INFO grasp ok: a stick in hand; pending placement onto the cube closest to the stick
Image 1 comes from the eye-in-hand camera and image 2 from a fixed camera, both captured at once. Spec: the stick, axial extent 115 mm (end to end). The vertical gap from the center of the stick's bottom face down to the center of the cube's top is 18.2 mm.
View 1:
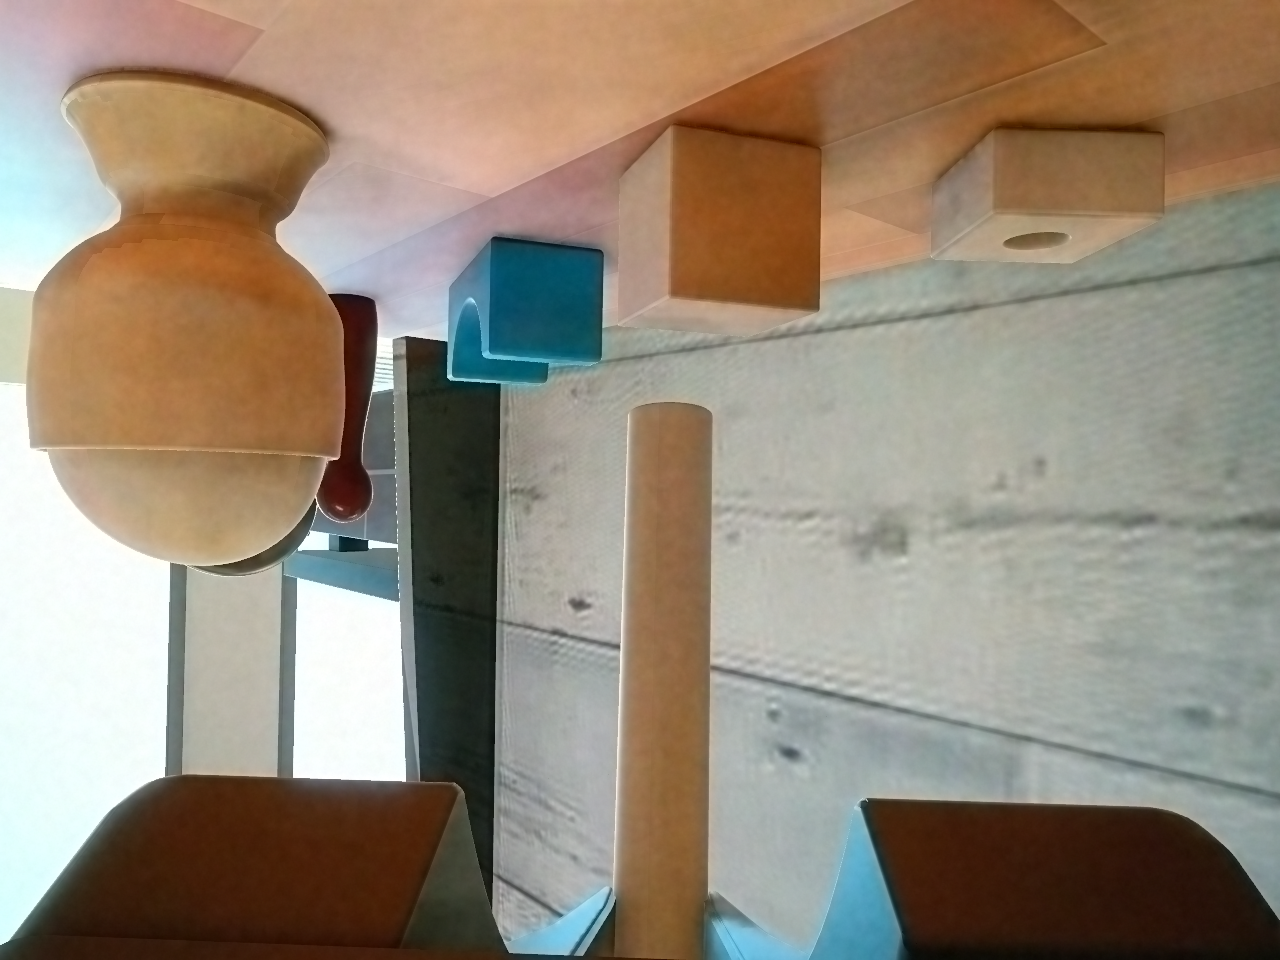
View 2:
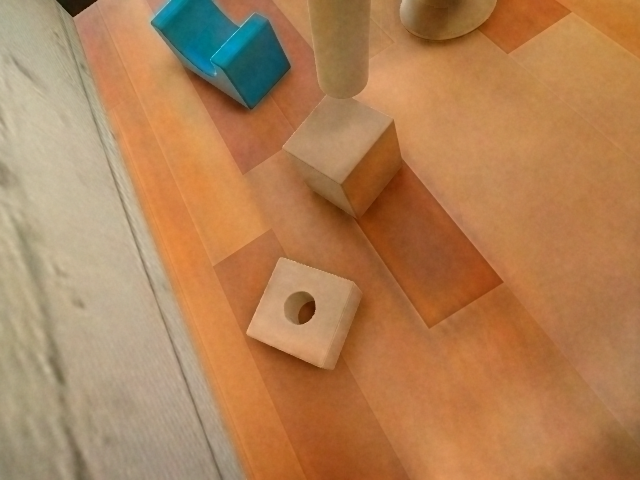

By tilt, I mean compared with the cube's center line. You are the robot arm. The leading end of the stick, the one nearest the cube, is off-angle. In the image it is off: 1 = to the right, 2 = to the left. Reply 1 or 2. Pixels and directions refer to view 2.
2
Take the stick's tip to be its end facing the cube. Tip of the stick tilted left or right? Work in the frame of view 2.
Left
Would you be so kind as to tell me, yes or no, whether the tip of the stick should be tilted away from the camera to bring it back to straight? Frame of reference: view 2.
No
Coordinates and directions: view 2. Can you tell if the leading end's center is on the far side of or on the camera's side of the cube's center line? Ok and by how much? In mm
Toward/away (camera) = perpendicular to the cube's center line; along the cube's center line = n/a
3.8 mm to the far side
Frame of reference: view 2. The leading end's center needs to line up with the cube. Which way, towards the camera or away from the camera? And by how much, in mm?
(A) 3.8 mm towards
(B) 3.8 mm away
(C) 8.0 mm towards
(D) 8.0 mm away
A
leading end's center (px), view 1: [670, 413]
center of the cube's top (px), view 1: [713, 319]
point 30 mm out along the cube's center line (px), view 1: [711, 479]
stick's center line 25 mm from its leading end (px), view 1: [668, 549]
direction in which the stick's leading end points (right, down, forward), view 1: [0.02, -0.98, 0.21]
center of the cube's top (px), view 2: [335, 133]
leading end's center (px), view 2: [343, 78]
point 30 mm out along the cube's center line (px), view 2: [308, 70]
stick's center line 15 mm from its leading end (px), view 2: [340, 41]
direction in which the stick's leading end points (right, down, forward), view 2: [0.11, 0.30, 0.95]
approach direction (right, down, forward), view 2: [0.29, 0.35, 0.89]
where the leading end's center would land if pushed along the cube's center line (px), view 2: [355, 115]
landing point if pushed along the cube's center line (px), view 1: [671, 314]
